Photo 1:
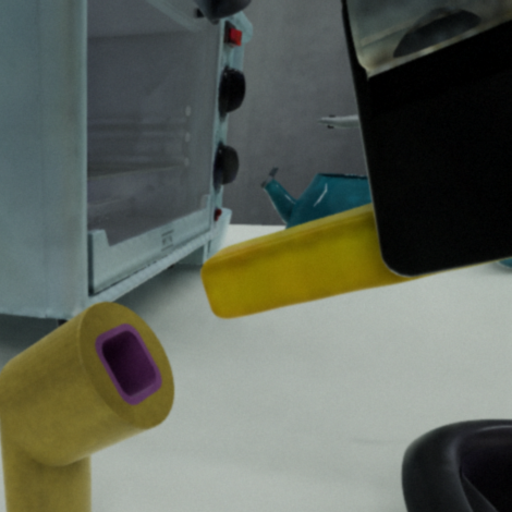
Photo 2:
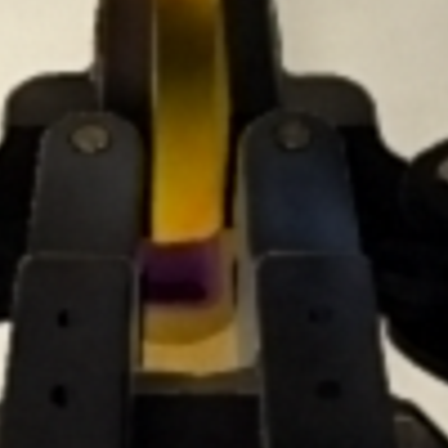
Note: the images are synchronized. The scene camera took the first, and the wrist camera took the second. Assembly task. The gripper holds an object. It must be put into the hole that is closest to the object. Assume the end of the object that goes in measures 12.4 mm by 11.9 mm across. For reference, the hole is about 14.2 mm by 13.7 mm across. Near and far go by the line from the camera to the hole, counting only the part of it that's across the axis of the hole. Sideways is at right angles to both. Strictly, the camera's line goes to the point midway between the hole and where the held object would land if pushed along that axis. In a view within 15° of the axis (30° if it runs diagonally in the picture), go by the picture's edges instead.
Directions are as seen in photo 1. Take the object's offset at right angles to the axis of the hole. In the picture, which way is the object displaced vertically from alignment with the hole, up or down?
Up
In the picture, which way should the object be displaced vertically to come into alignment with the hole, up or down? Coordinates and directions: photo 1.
Down
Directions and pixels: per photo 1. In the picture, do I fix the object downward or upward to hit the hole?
Fix it downward in the picture.
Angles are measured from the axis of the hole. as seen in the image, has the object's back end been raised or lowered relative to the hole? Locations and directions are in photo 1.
it's been lowered.
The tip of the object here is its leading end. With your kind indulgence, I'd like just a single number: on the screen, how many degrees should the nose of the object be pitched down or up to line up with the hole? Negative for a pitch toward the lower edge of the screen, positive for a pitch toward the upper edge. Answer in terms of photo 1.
-15°
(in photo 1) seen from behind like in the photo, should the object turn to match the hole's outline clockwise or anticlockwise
clockwise
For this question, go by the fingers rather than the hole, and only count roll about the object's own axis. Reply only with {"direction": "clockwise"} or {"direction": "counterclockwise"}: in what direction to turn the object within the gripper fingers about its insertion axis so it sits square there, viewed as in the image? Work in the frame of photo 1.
{"direction": "clockwise"}
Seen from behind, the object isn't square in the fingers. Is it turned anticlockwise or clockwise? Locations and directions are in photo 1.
anticlockwise
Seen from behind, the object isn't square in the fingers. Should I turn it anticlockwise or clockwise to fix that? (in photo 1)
clockwise
